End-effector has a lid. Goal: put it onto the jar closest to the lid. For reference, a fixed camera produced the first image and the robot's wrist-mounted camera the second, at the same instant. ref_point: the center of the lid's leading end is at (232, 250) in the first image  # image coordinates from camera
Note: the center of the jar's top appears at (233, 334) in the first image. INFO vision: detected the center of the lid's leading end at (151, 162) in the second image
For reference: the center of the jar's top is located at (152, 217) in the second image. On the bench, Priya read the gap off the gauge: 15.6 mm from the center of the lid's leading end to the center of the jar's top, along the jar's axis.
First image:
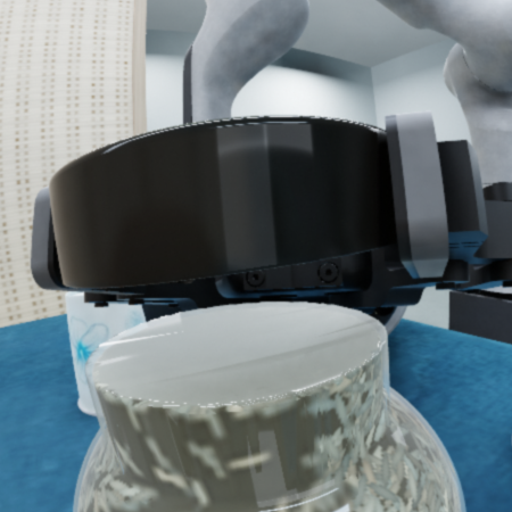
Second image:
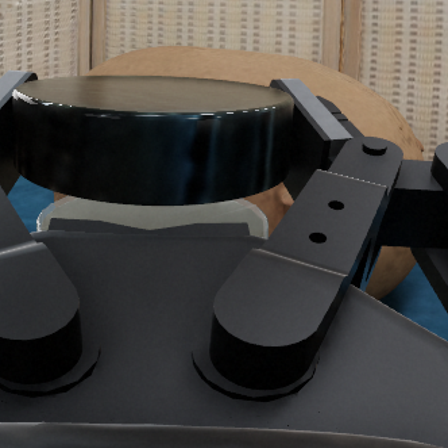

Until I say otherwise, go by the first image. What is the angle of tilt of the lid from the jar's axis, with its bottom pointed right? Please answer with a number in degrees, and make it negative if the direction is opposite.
2
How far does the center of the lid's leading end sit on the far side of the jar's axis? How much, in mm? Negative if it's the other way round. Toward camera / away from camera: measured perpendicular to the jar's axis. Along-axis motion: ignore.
3.8
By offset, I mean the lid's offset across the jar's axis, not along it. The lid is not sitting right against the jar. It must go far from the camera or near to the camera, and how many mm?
Near to the camera, by 3.8 mm.
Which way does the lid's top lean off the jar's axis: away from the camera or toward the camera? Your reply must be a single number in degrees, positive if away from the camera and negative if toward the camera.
0
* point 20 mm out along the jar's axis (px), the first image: (220, 228)
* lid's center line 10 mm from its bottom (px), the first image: (226, 198)
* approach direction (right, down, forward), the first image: [0.08, 0.97, 0.22]
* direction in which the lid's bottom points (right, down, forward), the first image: [0.10, 0.97, 0.23]
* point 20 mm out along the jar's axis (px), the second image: (152, 140)
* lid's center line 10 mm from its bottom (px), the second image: (152, 120)
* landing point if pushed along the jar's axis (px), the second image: (151, 223)
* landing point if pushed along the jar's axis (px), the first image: (241, 327)
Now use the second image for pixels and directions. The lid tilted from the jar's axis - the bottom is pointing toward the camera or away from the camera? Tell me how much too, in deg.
1° toward
